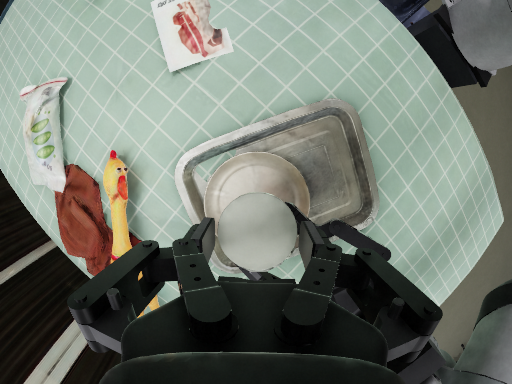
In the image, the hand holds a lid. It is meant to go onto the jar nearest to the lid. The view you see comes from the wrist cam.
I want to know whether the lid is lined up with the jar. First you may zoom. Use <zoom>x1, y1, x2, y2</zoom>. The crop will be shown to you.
<zoom>160, 130, 340, 310</zoom>
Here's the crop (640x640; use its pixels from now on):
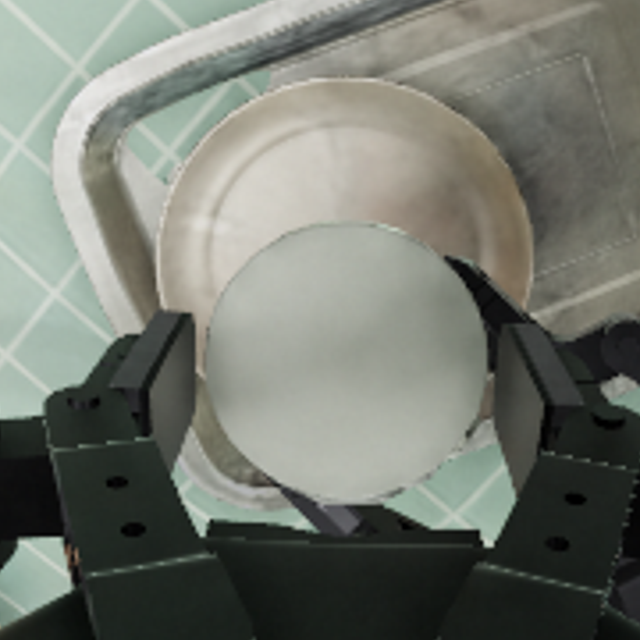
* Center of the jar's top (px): (351, 411)
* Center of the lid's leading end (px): (355, 358)
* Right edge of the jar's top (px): (458, 405)
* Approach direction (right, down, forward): [0.00, -0.23, 0.97]
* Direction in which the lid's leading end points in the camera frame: [0.01, -0.05, 1.00]
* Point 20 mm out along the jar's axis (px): (352, 458)
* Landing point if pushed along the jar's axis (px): (354, 344)
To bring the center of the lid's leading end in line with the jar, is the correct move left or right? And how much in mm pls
Left, 1.3 mm
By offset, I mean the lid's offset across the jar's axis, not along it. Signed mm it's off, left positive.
-1.3 mm
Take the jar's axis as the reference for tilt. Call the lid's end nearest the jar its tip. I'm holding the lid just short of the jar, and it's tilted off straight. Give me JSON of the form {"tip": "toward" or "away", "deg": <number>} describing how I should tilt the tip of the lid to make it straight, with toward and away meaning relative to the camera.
{"tip": "toward", "deg": 11}
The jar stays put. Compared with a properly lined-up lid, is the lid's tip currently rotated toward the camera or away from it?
The tip is rotated 11° away from the camera.
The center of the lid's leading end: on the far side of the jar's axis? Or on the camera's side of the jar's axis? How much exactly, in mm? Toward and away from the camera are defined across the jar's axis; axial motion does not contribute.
Camera's side, 15.4 mm
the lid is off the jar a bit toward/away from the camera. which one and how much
toward, 15.4 mm
